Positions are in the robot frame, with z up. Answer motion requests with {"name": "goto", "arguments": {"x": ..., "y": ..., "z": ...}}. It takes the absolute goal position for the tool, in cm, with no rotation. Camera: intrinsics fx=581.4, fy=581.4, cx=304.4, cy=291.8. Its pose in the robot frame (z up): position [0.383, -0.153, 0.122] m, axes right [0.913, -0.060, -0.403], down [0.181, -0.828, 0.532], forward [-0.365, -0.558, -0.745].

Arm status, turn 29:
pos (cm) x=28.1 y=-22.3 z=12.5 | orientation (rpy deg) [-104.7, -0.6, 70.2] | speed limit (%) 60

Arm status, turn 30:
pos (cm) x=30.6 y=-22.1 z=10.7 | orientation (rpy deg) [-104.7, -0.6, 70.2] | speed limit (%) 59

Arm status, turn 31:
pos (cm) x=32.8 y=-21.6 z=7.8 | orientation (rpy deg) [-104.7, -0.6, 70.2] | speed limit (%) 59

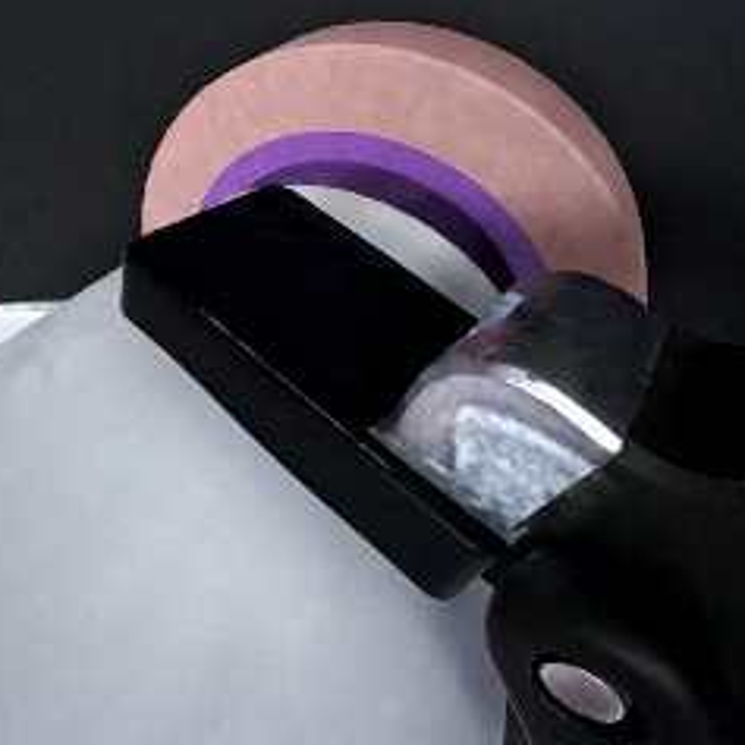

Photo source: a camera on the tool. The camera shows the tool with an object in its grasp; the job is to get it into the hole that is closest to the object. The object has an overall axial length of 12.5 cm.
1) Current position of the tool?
x=32.8 y=-21.6 z=7.8

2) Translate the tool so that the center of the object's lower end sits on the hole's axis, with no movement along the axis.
{"name": "goto", "arguments": {"x": 32.4, "y": -22.4, "z": 7.8}}

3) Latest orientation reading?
[-104.7, -0.6, 70.2]
